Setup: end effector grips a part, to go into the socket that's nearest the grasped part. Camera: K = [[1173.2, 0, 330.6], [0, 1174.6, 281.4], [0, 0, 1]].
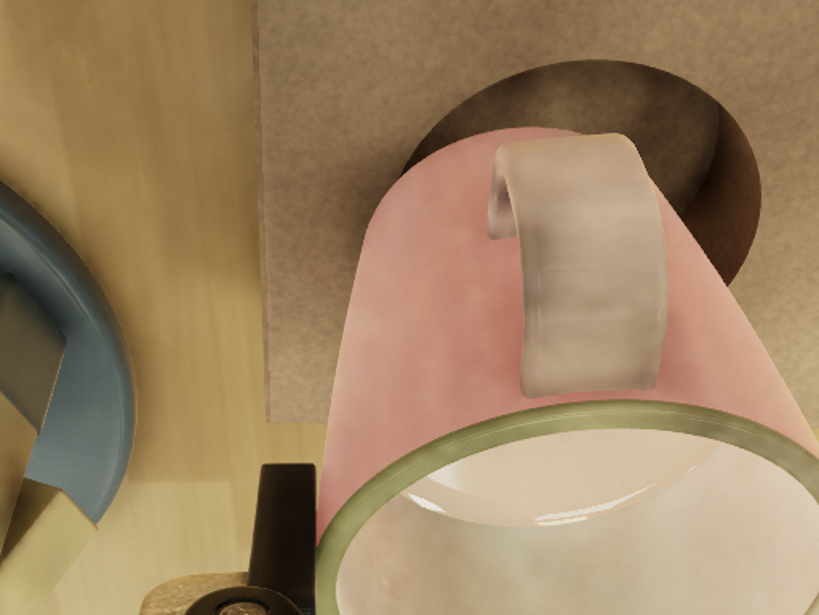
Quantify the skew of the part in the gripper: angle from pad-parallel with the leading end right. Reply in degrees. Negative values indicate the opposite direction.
0
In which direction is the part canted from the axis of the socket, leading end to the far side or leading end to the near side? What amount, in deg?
4° to the near side
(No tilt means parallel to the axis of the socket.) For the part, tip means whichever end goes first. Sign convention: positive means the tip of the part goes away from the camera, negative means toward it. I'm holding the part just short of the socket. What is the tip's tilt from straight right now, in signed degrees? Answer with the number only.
-4
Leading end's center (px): x=513, y=248
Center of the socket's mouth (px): x=572, y=228
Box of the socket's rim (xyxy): [387, 59, 760, 368]
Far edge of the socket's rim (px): x=602, y=363
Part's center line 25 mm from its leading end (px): x=534, y=356
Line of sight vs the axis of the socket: 36°
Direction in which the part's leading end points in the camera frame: [-0.01, -0.66, 0.75]
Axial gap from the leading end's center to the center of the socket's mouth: 1.9 mm
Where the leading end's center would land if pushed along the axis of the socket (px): x=511, y=242
